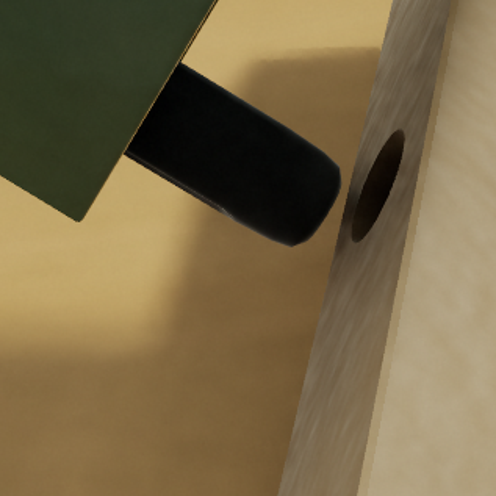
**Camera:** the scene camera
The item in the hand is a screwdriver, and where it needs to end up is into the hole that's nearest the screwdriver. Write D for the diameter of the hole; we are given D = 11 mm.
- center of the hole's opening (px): (377, 186)
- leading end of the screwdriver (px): (323, 211)
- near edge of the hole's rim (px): (390, 190)
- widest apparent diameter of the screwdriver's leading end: 97 px
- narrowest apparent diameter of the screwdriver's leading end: 14 px
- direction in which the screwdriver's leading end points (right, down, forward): [0.85, 0.51, 0.13]
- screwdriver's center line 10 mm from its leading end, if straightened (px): (228, 174)
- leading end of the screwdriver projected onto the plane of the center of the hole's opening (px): (342, 219)

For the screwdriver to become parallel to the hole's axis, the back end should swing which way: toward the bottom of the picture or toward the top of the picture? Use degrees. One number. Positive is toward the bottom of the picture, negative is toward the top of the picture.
9

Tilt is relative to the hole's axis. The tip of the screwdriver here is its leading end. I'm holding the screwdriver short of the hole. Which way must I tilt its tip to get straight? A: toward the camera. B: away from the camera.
B

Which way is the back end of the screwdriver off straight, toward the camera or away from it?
Away from the camera, by 2°.

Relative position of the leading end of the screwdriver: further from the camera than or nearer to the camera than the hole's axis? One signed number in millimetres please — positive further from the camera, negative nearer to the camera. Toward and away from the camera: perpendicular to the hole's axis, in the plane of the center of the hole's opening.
9

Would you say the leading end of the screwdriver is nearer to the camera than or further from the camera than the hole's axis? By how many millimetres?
9 mm further
